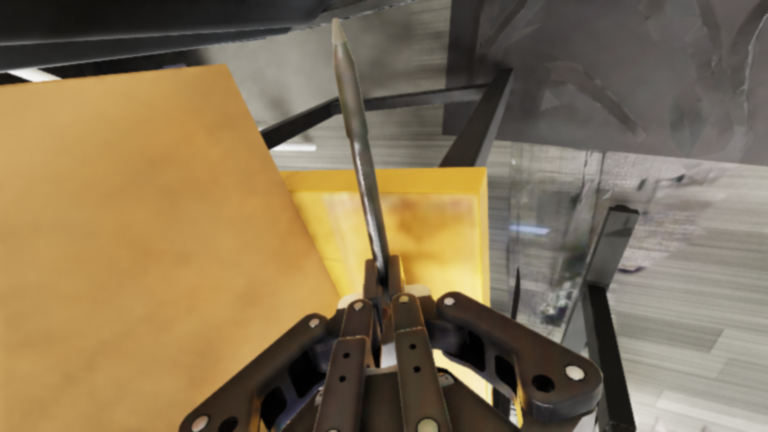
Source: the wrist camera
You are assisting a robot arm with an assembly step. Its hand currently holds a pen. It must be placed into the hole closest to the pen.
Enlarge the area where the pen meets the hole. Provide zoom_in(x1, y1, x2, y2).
zoom_in(340, 260, 440, 360)
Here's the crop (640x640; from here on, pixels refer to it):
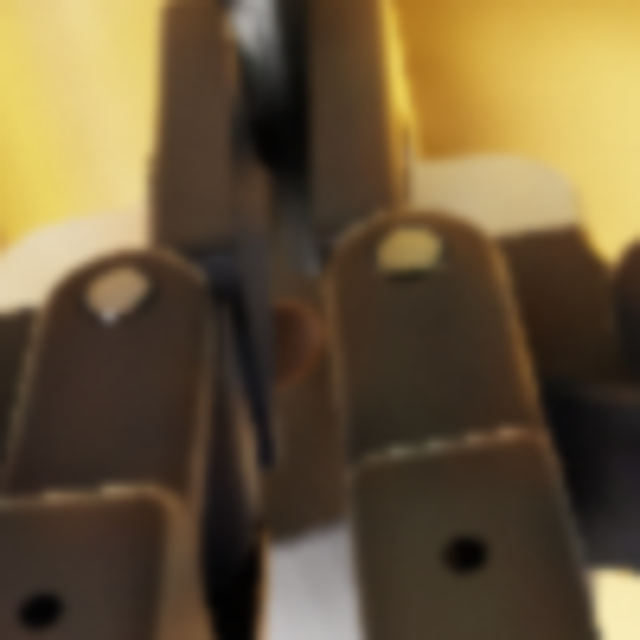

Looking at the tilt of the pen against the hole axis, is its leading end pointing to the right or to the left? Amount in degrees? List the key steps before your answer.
Leading end at [320, 255]
20 mm back along its center line: [282, 62]
If it were straight, that would be at [251, 82]
The difference has a component of 37.5 px to the right
At about 11.52 px/mm, that's 37.5 / 11.52 = 3.3 mm
Its rear end leans asin(3.3 / 20) = 9° that way, so its leading end points to the left
Answer: 9 deg left

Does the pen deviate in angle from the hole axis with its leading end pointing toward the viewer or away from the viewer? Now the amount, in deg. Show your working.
If it were straight, the pen would be seen about 51° from end-on
It's seen about 56° from end-on
Its rear end leans 56 - 51 = 5° away from the viewer, so its leading end points toward the viewer
Answer: 5 deg toward

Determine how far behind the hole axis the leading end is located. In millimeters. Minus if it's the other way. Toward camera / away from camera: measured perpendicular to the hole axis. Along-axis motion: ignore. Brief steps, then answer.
Leading end at [320, 255], hole at [262, 349]
Gap along the axis ≈ 11.3 mm
Pushed straight in, it lands at [356, 346]
Its miss has a component of 35.7 px toward the viewer
Scale that way ≈ 7.25 px/mm
Offset = 35.7 / 7.25 = 4.9 mm
Answer: -4.9
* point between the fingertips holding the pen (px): [291, 74]
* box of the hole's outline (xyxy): [206, 306, 318, 394]
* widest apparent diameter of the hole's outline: 119 px
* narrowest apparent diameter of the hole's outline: 79 px
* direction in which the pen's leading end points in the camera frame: [0.17, 0.93, 0.33]
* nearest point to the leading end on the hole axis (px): [224, 260]
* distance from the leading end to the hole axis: 9.6 mm
